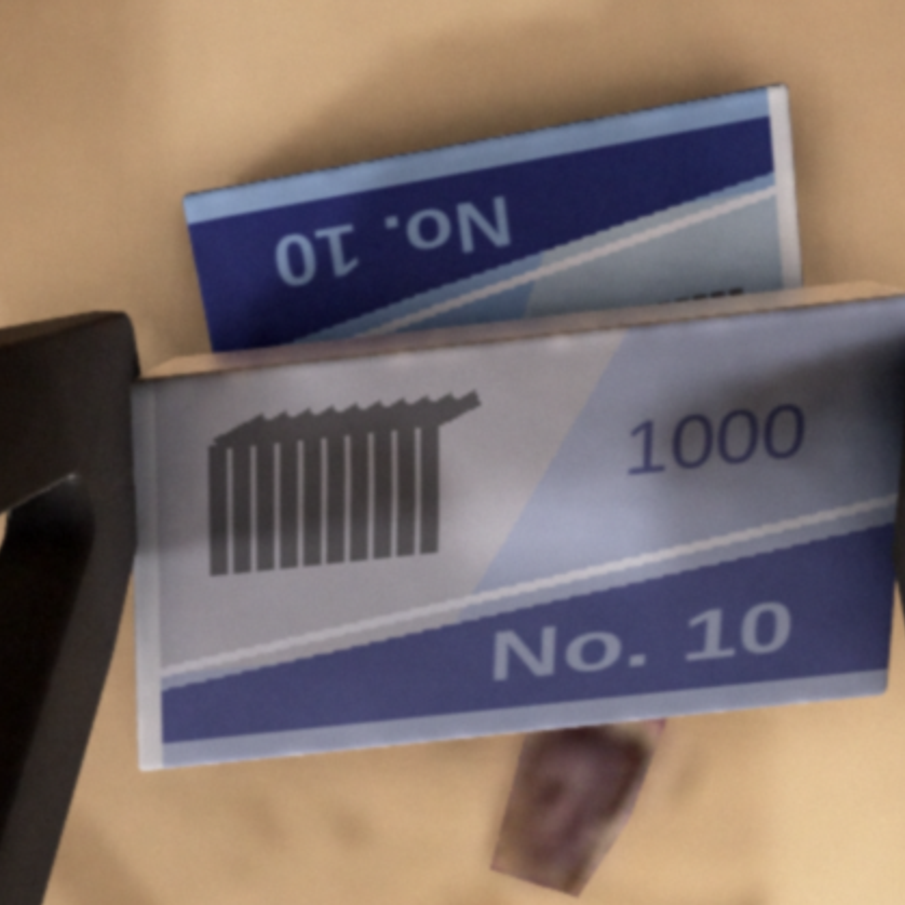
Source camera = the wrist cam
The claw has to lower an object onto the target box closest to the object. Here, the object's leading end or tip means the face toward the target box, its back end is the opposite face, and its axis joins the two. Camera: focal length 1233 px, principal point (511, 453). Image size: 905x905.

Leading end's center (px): (511, 501)
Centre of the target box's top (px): (508, 335)
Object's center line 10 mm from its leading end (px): (512, 533)
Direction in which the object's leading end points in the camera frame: [-0.01, -0.21, 0.98]
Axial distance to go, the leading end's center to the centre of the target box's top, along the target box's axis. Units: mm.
Can't tell exactly when looking along the axis: probably 0 to 10 mm. A side view would help.
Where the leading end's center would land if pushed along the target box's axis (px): (512, 489)
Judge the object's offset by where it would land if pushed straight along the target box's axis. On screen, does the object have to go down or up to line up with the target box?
Up
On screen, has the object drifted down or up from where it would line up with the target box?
Down
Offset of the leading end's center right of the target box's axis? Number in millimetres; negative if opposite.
+0.3
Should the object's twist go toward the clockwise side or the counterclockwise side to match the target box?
counterclockwise
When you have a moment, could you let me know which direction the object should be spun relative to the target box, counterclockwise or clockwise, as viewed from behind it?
Counterclockwise
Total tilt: 1.2 degrees
